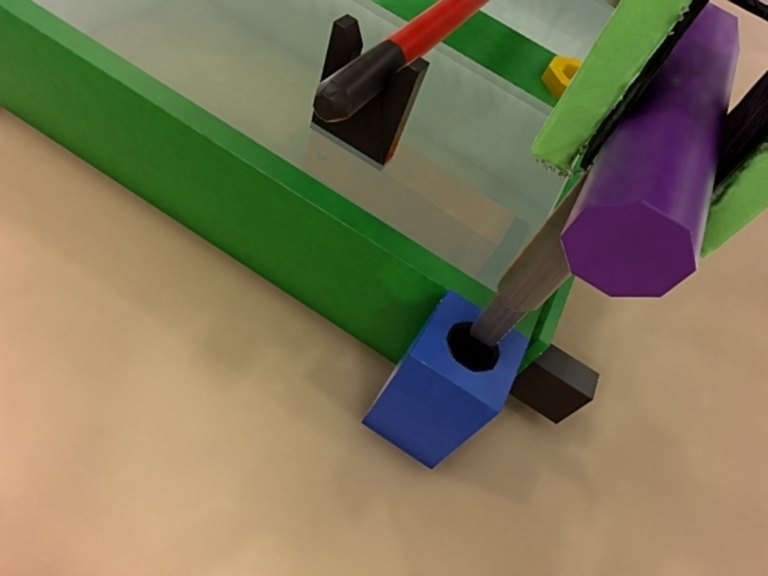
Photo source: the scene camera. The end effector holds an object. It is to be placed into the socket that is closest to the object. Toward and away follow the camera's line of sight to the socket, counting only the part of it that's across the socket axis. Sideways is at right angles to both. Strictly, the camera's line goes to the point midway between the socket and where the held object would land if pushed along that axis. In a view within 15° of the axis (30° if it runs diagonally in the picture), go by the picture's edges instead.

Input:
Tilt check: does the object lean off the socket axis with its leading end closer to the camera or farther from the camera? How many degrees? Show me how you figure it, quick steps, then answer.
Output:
If it were straight, the object would be seen about 42° from end-on
It's seen about 38° from end-on
Its upper end leans 42 - 38 = 4° closer to the camera, so its leading end points farther from the camera
Answer: farther, 4 degrees
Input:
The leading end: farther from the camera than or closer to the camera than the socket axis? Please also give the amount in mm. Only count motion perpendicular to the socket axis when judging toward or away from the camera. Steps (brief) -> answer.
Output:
Leading end at (483, 332), socket at (473, 346)
Gap along the axis ≈ 1.8 mm
Pushed straight in, it lands at (480, 336)
Its miss has a component of 12.0 px farther from the camera
Scale that way ≈ 2.7 px/mm
Offset = 12.0 / 2.7 = 4.4 mm
Answer: farther, 4.4 mm
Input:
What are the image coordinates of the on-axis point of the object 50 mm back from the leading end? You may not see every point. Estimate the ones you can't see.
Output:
(584, 218)
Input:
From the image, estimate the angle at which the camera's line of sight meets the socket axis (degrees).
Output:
40 degrees
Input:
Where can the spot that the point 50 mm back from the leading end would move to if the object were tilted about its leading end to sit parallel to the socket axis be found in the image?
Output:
(590, 210)
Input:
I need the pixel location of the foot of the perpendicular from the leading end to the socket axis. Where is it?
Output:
(476, 342)
